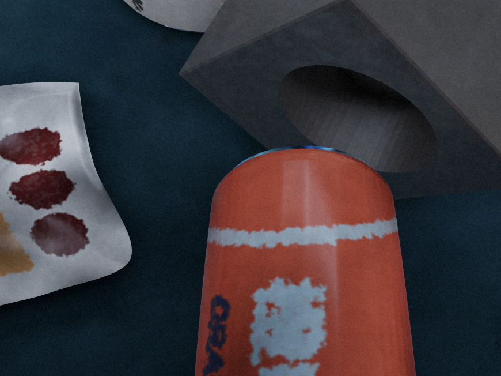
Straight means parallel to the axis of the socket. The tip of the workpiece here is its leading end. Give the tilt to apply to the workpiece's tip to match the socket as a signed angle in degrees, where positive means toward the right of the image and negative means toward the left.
+22.8°
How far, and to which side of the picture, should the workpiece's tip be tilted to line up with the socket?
22.8° to the right
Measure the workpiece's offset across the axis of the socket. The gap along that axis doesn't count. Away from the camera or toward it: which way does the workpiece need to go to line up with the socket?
away
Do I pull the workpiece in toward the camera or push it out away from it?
Push it out away from the camera, 7.4 mm.
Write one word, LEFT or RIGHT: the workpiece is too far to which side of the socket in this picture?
LEFT
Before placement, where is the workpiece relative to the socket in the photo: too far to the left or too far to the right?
It's too far to the left.
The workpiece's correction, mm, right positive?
5.3 mm
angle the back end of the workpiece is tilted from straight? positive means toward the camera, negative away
+12.5°
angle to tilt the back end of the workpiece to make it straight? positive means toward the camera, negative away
-12.5°
